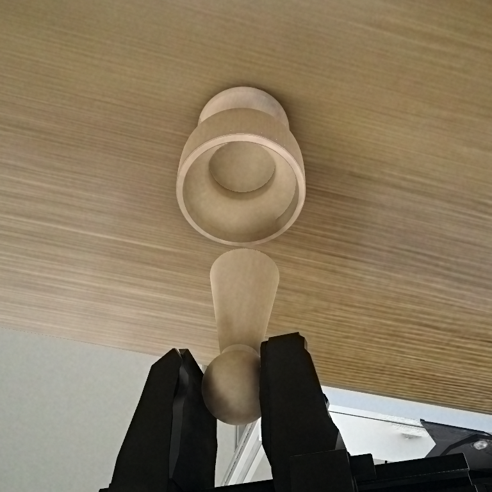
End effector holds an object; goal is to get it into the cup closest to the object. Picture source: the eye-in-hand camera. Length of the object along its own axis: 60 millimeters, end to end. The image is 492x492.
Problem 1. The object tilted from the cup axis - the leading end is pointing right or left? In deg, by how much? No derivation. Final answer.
right, 1.6°
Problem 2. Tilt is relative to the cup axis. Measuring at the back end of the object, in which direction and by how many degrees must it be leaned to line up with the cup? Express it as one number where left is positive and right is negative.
-1.6°
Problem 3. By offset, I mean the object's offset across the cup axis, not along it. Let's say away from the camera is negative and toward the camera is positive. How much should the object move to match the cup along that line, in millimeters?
+22.1 mm
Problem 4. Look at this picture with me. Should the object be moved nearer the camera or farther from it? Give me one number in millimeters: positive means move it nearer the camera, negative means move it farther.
+22.1 mm
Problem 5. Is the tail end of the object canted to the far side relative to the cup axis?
no
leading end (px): (244, 276)
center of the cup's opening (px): (240, 194)
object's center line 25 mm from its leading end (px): (241, 324)
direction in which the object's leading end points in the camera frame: [0.03, -0.56, 0.82]
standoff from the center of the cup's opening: 19.9 mm
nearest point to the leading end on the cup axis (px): (239, 225)
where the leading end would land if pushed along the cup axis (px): (245, 243)
